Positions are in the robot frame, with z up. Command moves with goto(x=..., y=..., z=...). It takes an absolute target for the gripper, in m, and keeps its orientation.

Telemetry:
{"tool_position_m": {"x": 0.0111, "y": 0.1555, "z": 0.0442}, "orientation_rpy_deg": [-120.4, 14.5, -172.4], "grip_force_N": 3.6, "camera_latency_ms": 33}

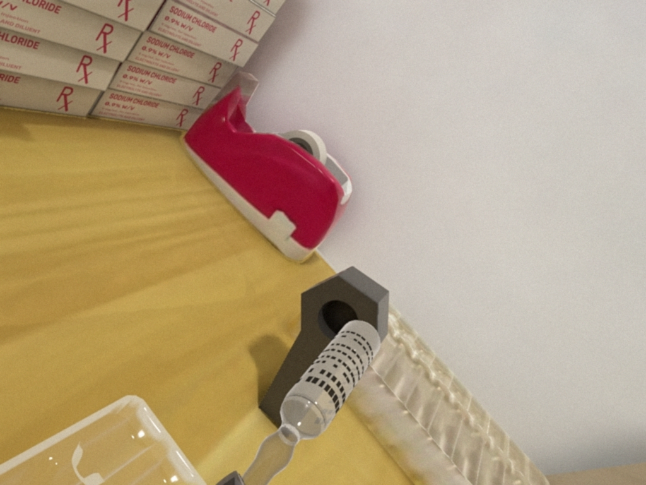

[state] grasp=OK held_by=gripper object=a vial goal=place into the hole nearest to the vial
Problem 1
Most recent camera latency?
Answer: 33 ms
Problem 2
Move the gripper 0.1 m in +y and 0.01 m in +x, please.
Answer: goto(x=0.0211, y=0.2555, z=0.0442)
